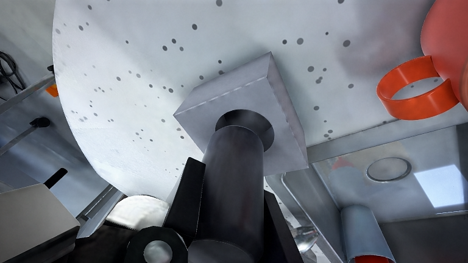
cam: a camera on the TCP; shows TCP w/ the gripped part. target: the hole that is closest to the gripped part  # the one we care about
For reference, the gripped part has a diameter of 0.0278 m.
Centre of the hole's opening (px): x=244, y=134
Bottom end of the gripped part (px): x=236, y=144
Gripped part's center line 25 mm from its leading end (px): x=229, y=181
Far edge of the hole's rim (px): x=238, y=154
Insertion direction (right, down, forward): [0.19, -0.61, 0.77]
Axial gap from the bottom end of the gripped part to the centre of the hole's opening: 2.8 mm
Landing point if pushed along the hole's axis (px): x=237, y=140
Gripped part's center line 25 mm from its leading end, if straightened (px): x=225, y=183
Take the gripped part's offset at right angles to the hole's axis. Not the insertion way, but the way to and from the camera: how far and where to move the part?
5.1 mm closer to the camera
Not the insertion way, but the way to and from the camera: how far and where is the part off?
5.1 mm too far from the camera
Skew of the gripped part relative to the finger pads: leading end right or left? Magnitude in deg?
2 degrees right
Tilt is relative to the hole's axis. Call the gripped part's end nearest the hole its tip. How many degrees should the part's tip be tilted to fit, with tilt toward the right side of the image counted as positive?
3°
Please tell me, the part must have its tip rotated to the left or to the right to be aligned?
To the right.
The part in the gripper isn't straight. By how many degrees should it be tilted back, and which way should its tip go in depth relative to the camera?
4°, tip toward the camera
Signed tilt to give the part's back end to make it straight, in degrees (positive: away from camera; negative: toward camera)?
+4°
